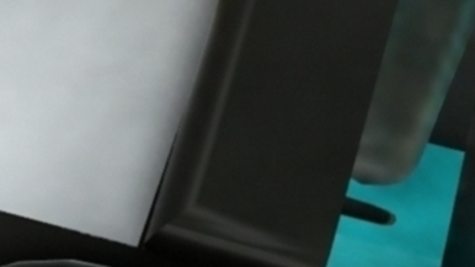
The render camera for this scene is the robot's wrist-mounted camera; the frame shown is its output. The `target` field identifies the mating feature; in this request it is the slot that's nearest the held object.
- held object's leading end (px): (351, 176)
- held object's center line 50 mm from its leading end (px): (403, 21)
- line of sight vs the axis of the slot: 20.4°
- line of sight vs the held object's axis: 17.6°
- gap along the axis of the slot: 18 mm
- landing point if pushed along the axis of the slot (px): (340, 219)

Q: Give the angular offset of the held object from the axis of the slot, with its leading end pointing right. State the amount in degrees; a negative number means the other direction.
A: -1.4

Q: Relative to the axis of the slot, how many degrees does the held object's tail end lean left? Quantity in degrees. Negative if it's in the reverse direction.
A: -1.4

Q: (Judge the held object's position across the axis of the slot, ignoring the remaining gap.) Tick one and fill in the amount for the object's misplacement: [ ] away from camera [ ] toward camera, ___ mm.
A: Toward camera, 2 mm

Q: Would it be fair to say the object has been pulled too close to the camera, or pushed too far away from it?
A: pulled

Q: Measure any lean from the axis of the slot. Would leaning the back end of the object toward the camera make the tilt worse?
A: Yes
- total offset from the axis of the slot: 2 mm
